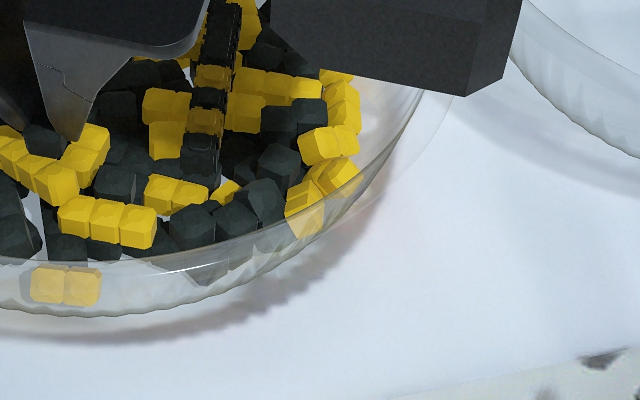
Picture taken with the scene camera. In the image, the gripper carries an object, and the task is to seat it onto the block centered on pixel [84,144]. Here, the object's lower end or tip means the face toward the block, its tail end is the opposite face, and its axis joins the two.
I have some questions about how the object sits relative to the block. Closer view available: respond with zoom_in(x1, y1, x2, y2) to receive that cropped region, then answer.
zoom_in(0, 50, 150, 200)
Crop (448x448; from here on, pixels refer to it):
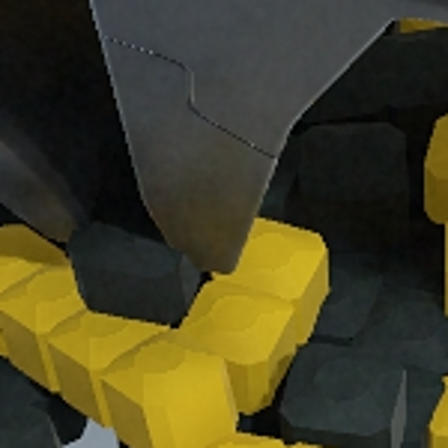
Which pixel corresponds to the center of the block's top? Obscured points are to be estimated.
(251, 281)
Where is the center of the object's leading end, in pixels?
(172, 193)
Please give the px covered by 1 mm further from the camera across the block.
9.6
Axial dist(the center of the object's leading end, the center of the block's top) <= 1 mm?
No
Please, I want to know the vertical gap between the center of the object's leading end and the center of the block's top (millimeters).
7.9 mm
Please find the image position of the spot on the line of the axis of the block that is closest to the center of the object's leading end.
(247, 210)
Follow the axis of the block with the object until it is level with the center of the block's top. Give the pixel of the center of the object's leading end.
(178, 264)
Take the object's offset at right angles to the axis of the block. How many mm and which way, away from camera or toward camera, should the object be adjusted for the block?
2.3 mm toward the camera.
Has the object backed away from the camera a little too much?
Yes
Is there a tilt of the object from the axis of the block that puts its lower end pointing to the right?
Yes
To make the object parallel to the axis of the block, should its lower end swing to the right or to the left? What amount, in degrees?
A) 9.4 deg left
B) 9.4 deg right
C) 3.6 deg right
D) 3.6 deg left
D
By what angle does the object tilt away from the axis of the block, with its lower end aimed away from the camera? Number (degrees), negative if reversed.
+9.1
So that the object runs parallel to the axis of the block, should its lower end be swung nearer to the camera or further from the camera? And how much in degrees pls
Nearer, 9.1 deg
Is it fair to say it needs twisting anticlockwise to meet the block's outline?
No
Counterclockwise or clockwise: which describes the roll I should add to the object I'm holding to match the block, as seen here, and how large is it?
Clockwise, 6.2°.
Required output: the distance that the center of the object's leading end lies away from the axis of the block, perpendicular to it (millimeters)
5.9 mm
